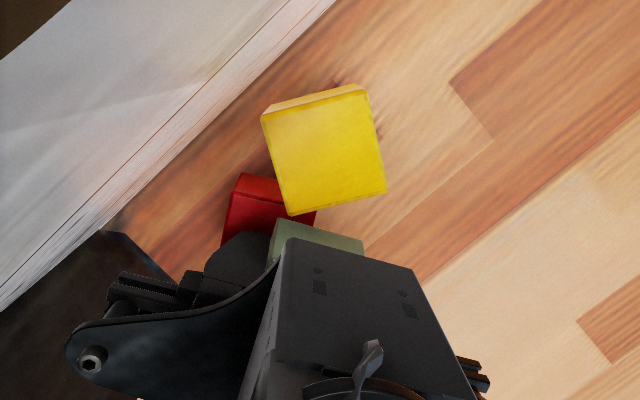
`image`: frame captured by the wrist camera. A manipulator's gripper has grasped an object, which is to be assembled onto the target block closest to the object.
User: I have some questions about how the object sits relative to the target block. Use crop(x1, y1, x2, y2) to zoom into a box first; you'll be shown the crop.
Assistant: crop(90, 50, 440, 400)
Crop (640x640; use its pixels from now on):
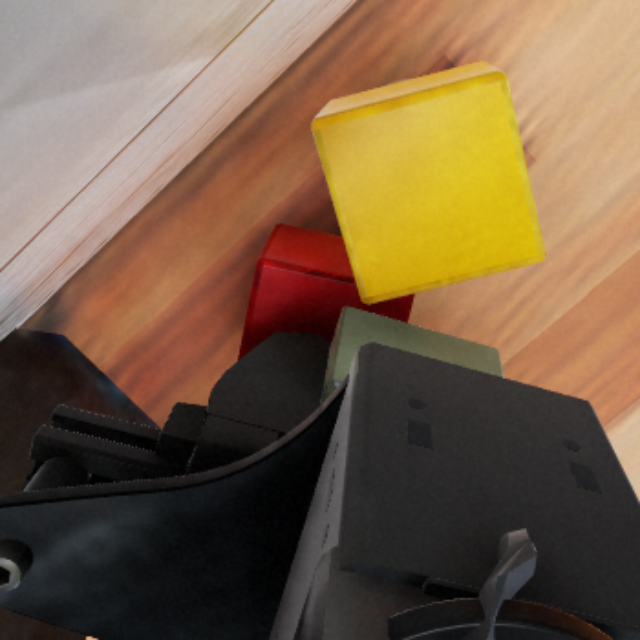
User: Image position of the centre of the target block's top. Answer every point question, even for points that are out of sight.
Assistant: (321, 347)
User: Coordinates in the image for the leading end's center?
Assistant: (398, 395)
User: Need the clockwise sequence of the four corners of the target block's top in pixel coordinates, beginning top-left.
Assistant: (256, 257), (416, 291), (381, 432), (228, 401)
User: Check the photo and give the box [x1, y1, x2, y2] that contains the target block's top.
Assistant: [228, 257, 416, 432]
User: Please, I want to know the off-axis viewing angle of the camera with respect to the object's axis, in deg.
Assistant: 29 degrees
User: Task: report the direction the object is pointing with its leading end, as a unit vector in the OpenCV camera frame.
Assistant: [-0.01, -0.36, 0.93]
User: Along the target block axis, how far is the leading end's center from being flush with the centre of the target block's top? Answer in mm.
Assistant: 8 mm
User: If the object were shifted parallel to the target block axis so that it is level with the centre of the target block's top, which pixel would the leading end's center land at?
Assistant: (398, 377)
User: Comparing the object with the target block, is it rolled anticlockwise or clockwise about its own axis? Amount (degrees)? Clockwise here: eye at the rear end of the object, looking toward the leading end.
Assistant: clockwise, 4 degrees
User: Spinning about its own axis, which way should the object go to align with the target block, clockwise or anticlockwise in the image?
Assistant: It should go anticlockwise.
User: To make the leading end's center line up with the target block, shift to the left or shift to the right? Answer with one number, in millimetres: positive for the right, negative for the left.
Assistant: -15
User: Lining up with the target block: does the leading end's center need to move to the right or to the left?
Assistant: left
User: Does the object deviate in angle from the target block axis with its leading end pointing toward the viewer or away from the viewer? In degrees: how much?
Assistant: toward, 5 degrees
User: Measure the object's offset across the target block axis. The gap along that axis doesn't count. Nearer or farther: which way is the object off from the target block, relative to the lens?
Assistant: Farther
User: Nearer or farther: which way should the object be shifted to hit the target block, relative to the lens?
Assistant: Nearer
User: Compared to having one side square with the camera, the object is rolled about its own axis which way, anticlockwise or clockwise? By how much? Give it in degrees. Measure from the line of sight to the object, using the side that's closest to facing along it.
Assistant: clockwise, 15 degrees
